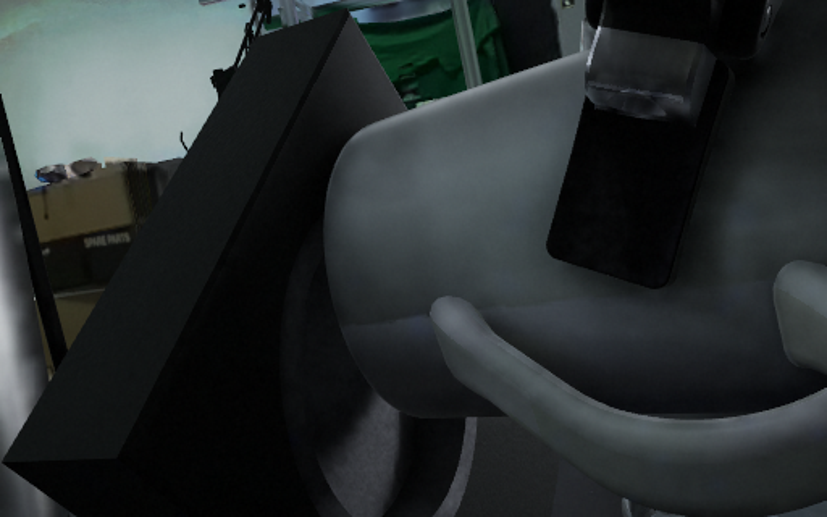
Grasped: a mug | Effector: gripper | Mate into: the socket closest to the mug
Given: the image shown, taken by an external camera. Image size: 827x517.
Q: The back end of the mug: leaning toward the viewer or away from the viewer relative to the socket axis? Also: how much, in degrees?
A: Away, 1°
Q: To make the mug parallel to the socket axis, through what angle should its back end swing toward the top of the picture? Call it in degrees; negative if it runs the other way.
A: -1
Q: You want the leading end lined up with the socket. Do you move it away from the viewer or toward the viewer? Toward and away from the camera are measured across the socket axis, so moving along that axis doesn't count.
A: Toward
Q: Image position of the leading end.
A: [404, 270]
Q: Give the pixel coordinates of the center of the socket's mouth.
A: [395, 374]
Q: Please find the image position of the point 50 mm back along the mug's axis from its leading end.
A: [603, 237]
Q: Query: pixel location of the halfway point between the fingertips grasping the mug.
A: [646, 310]
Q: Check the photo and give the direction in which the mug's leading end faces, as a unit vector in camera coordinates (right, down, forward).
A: [-0.87, 0.15, 0.47]
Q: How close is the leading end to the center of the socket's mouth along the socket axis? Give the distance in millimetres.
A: 3.4 mm
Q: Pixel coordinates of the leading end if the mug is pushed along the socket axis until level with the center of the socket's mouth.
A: [392, 271]
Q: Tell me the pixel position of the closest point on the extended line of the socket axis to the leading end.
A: [407, 373]
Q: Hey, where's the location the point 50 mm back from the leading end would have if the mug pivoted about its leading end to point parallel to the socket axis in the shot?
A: [602, 240]
